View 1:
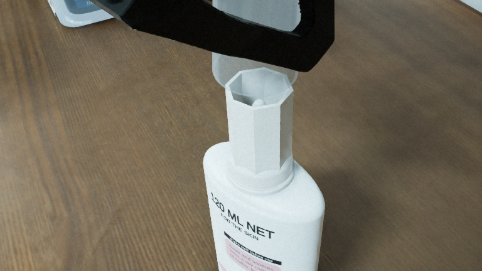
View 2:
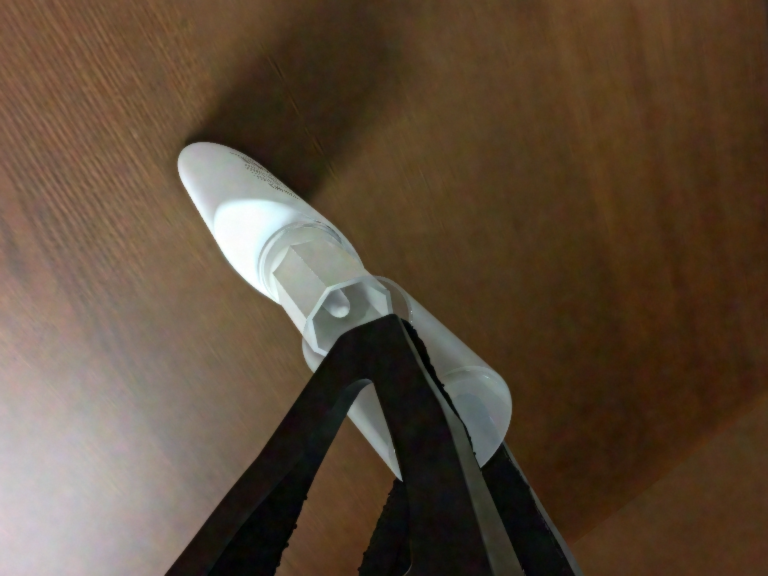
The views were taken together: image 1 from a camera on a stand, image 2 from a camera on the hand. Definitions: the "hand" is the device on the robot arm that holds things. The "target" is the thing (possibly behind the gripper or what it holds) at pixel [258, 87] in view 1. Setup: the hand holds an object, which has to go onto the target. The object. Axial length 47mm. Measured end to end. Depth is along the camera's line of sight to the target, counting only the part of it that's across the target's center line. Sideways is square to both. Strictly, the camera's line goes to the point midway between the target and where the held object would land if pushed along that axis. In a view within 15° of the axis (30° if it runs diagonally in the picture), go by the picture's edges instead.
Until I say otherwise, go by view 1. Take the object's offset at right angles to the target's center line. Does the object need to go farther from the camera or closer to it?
Closer to the camera, by 1 mm.
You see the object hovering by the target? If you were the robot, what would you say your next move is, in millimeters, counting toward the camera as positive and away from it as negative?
+1 mm
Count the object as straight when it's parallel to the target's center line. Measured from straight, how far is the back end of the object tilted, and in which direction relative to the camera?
2°, toward the camera
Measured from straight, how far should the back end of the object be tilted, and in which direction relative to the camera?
2°, away from the camera
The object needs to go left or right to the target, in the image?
Right
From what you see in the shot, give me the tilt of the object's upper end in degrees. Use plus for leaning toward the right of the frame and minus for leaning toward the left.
4°
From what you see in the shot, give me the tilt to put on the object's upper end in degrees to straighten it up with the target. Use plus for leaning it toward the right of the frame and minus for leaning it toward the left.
-4°
